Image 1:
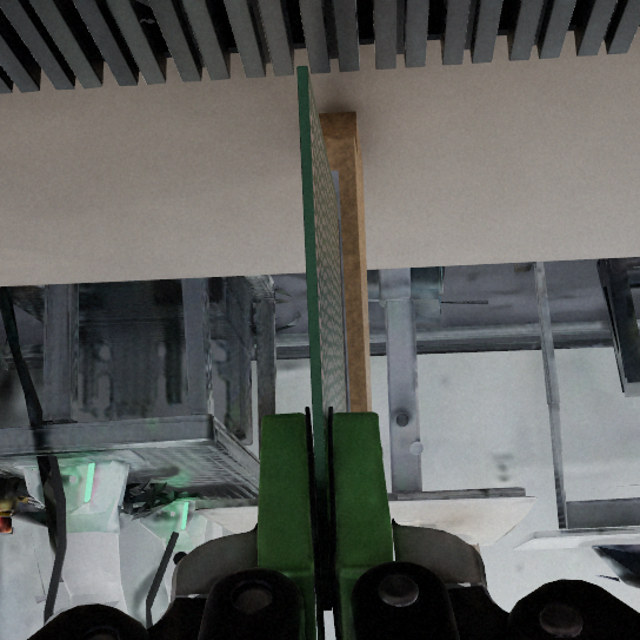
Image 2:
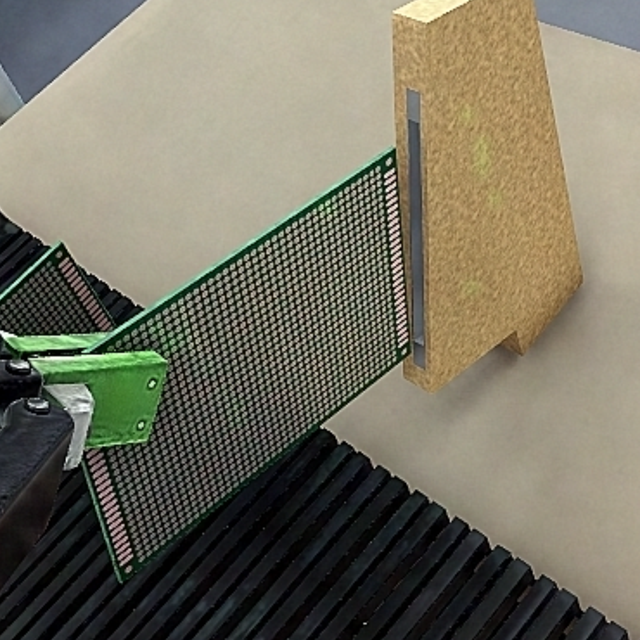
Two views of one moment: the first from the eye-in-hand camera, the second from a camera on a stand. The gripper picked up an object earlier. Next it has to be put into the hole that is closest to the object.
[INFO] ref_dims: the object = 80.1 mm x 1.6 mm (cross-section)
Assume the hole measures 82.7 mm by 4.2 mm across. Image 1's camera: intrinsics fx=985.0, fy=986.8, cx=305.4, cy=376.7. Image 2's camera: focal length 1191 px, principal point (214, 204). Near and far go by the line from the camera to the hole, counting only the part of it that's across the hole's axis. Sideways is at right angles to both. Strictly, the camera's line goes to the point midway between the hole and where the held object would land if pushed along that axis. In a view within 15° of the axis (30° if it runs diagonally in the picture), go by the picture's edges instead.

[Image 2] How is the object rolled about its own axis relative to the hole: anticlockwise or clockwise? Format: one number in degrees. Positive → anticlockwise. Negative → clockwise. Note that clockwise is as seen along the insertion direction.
0

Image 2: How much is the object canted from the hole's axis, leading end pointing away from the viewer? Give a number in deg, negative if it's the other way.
-3

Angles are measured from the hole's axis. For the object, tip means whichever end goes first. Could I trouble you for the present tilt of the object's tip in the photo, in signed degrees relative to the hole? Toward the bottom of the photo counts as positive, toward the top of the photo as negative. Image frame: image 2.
-2°

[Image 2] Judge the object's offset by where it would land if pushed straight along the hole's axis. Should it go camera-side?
Yes.

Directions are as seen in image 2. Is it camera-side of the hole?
No.

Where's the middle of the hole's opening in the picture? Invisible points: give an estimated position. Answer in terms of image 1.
(338, 360)

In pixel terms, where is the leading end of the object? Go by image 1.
(340, 347)

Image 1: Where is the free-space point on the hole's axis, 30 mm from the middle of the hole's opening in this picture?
(333, 368)

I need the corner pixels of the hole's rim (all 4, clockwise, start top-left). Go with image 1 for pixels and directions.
(323, 208), (338, 208), (353, 509), (338, 509)

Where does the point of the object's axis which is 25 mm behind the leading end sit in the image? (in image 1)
(337, 346)

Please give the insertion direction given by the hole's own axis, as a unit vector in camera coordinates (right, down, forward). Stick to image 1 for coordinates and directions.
[0.07, -0.08, 0.99]

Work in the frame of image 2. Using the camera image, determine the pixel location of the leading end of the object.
(402, 255)

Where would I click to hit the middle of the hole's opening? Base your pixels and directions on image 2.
(416, 239)

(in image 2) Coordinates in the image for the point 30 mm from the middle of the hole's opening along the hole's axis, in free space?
(348, 284)

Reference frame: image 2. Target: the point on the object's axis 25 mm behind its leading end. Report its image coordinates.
(345, 297)

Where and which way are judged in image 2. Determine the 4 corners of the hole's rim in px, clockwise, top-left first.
(408, 118), (419, 123), (423, 346), (413, 340)

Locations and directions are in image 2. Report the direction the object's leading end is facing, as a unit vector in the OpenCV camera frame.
[0.75, -0.47, 0.47]

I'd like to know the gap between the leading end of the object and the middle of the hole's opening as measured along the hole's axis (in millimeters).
5.4 mm

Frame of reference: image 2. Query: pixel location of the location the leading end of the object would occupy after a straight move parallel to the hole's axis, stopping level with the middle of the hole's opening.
(414, 247)

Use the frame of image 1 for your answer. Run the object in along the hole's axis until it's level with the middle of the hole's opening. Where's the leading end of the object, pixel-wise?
(341, 346)
